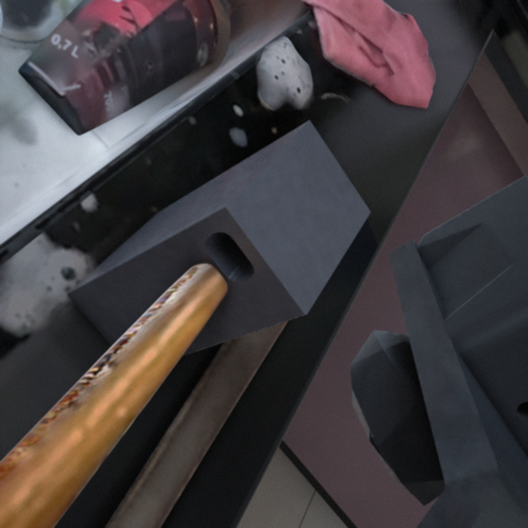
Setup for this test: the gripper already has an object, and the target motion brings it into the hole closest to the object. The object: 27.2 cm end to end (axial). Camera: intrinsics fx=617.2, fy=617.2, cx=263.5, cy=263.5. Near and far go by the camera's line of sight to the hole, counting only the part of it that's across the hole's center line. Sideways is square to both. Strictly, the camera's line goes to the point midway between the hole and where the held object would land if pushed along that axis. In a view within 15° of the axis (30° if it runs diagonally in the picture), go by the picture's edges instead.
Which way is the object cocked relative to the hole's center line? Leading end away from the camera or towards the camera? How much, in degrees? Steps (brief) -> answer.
If it were straight, the object would be seen about 49° from end-on
It's seen about 50° from end-on
Its back end leans 50 - 49 = 1° away from the camera, so its leading end points towards the camera
Answer: Towards, 1°
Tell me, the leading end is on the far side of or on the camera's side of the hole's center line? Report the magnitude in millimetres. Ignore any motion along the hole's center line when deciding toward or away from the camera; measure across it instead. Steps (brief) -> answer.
Leading end at (211, 277), hole at (228, 257)
Gap along the axis ≈ 0.2 mm
Pushed straight in, it lands at (211, 276)
Its miss has a component of 25.6 px away from the camera
Scale that way ≈ 2.66 px/mm
Offset = 25.6 / 2.66 = 9.6 mm
Answer: Far side, 9.6 mm
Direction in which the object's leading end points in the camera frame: [0.44, -0.57, 0.70]
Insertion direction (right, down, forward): [0.43, -0.55, 0.71]
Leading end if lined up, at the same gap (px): (228, 258)
